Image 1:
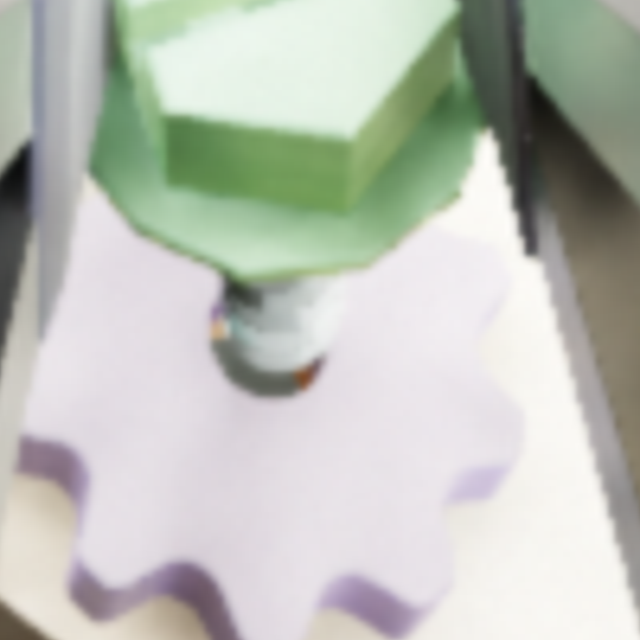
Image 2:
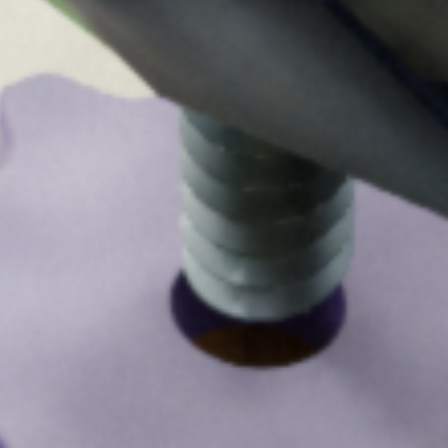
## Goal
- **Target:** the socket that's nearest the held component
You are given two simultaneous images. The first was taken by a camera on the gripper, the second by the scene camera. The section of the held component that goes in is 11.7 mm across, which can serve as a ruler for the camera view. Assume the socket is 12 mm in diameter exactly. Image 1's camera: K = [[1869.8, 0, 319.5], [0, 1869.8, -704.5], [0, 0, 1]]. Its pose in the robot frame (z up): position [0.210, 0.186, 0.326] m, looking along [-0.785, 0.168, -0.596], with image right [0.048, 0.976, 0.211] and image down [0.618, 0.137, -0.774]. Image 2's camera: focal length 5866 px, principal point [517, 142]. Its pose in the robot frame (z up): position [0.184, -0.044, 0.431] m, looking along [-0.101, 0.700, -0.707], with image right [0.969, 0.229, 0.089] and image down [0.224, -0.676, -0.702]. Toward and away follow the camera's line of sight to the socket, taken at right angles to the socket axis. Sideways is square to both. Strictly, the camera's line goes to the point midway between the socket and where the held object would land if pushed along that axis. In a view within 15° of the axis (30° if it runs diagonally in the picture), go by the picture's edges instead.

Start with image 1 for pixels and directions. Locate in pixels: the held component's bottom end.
[276, 315]
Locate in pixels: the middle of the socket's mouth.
[269, 332]
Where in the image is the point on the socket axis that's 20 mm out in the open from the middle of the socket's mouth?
[312, 235]
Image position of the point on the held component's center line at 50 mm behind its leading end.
[276, 34]
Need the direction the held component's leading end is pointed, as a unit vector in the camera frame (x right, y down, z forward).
[-0.01, 0.79, 0.61]
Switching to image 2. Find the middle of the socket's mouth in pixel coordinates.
[258, 302]
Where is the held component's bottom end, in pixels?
[261, 265]
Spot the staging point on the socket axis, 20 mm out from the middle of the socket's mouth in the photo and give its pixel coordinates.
[276, 95]
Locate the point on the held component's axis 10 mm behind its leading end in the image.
[262, 184]
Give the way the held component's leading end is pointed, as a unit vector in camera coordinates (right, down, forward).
[-0.04, 0.55, 0.83]
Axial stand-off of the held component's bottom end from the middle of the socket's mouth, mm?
3.7 mm
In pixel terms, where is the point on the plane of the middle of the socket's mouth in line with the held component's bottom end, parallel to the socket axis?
[258, 302]
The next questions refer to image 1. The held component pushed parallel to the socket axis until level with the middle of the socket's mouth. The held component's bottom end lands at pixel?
[269, 332]
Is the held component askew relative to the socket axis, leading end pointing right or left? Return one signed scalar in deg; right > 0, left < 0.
10
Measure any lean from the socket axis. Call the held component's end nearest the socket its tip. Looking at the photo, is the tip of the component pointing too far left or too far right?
It's pointing too far right.
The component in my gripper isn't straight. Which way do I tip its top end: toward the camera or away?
Away from the camera.
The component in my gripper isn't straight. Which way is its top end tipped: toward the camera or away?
Toward the camera.
